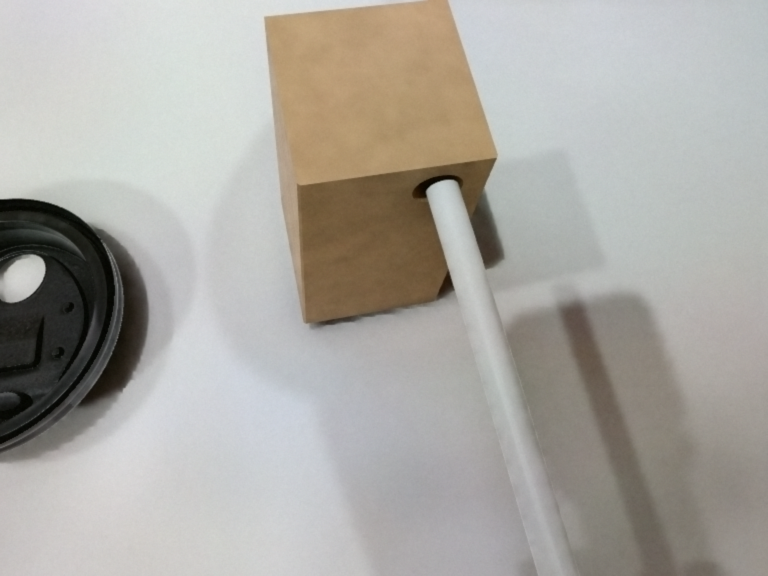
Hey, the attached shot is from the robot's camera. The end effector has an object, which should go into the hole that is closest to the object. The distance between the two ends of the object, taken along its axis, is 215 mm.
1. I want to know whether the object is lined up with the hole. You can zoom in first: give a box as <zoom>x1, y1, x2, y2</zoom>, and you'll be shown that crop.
<zoom>340, 160, 500, 320</zoom>
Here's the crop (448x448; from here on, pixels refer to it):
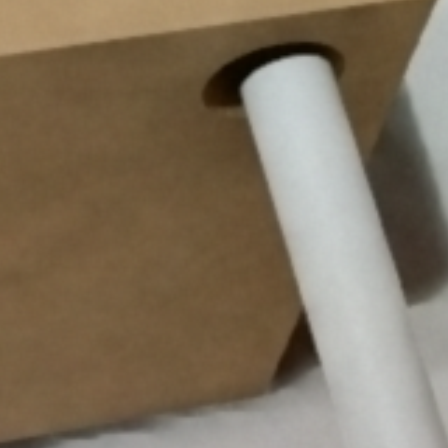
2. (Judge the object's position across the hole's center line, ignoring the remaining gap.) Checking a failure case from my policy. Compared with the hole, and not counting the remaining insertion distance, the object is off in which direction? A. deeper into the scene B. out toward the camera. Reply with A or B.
B
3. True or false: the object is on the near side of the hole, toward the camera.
True
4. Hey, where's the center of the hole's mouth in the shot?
(273, 81)
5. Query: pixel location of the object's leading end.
(286, 80)
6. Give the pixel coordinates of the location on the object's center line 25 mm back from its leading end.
(367, 358)
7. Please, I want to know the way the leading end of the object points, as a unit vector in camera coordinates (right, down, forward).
[-0.22, -0.91, 0.34]
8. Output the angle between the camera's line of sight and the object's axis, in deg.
63°
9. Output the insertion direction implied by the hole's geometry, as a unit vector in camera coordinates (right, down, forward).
[-0.21, -0.91, 0.35]
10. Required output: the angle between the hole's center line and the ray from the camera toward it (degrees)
62°
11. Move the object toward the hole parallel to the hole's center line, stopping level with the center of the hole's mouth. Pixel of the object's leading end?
(280, 61)
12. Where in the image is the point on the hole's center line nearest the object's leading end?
(278, 99)
